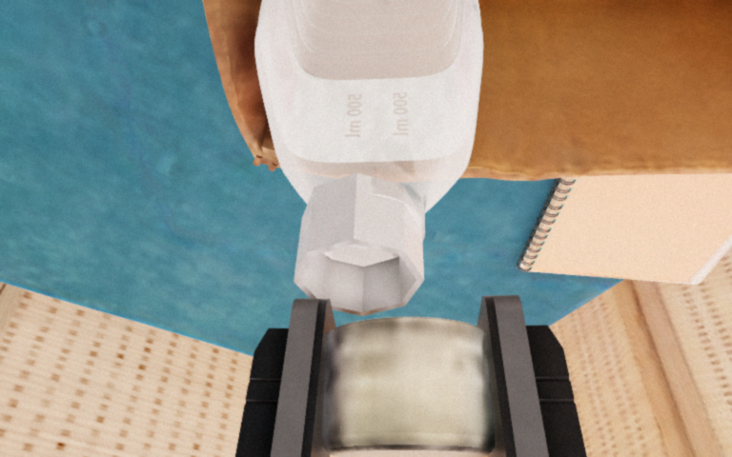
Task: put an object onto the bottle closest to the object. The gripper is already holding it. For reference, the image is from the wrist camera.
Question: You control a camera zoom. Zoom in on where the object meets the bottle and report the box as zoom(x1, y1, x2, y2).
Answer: zoom(240, 87, 610, 457)
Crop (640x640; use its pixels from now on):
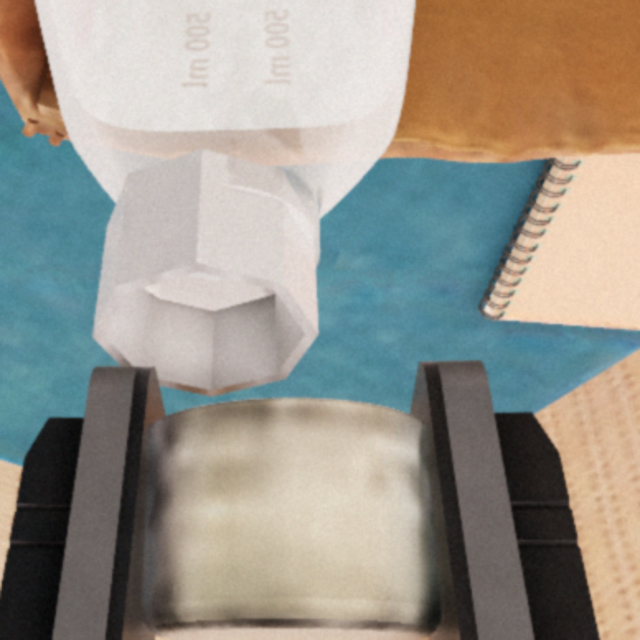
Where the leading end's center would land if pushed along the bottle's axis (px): [284, 362]
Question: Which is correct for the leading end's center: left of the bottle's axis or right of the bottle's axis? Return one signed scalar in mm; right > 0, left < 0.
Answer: 9.4
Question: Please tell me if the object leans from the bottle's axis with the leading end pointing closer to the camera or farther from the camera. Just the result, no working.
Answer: Closer
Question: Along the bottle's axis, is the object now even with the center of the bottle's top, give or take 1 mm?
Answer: No
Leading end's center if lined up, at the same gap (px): [202, 410]
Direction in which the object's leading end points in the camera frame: [0.01, -0.90, 0.43]
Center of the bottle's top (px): [205, 335]
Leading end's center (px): [286, 437]
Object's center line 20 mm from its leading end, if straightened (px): [291, 611]
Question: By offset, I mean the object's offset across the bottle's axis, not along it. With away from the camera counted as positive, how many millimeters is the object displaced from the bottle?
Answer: 5.6 mm
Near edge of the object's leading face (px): [292, 396]
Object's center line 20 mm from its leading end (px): [290, 623]
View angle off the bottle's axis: 54°
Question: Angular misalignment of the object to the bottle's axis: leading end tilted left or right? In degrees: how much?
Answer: 0°
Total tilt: 16°
